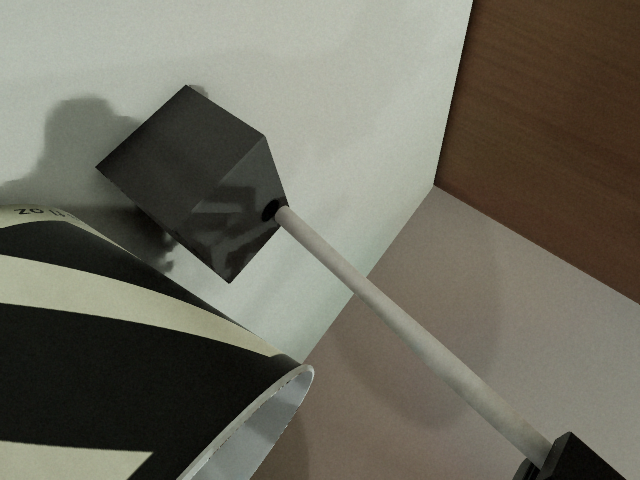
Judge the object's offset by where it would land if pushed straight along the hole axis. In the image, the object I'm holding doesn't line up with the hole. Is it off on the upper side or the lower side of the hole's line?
upper
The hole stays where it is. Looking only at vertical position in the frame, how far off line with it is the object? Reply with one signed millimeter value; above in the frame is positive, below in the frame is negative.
+1.8 mm
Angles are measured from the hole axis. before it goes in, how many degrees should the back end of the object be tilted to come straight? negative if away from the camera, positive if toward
-7.2°
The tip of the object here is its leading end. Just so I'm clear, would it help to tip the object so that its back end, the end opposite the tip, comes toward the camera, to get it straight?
No
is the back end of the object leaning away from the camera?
no
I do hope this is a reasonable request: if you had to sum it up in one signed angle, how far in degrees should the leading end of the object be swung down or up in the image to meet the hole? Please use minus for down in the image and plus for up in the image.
-6.2°
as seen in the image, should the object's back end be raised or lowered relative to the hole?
it should be raised.
